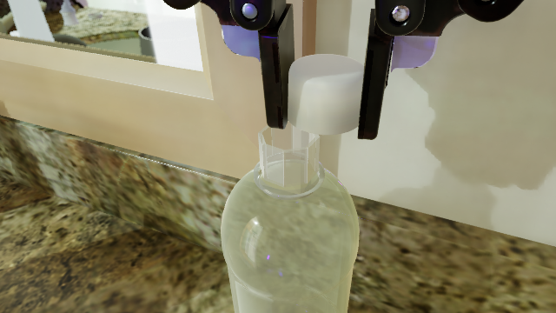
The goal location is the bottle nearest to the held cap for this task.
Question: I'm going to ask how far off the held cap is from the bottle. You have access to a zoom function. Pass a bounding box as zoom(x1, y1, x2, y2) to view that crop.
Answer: zoom(220, 0, 430, 210)
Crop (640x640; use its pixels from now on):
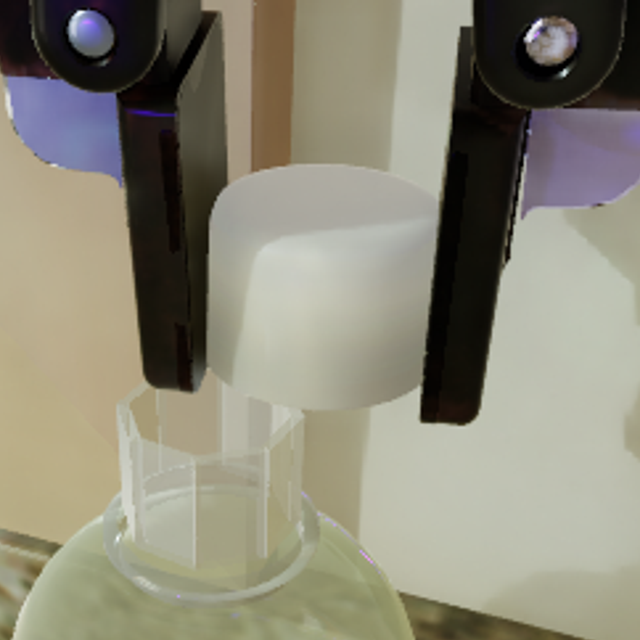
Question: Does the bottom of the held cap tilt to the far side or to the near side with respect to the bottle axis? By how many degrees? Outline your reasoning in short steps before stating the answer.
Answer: If it were straight, the held cap would be seen about 61° from end-on
It's seen about 61° from end-on
Its top leans 61 - 61 = 0°
Final answer: 0°
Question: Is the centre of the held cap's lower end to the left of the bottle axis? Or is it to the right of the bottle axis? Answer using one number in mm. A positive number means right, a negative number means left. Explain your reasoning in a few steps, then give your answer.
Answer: Bottom at [317, 351], bottle at [209, 409]
Gap along the axis ≈ 4.4 mm
Pushed straight on, it lands at [315, 383]
Its miss has a component of 106.0 px right
Scale that way ≈ 8.21 px/mm
Offset = 106.0 / 8.21 = 12.9 mm
Final answer: 12.9
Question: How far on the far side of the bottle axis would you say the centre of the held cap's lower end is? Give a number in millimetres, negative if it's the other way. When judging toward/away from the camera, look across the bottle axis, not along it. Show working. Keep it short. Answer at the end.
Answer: Bottom at [317, 351], bottle at [209, 409]
Gap along the axis ≈ 4.4 mm
Pushed straight on, it lands at [315, 383]
Its miss has a component of 28.2 px to the far side
Scale that way ≈ 4.26 px/mm
Offset = 28.2 / 4.26 = 6.6 mm
Final answer: 6.6
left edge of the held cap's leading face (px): [202, 348]
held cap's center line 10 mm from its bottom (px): [322, 276]
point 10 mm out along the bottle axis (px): [208, 336]
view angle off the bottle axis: 58°
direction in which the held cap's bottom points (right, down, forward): [0.01, 0.82, 0.57]
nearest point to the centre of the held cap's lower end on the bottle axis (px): [209, 377]
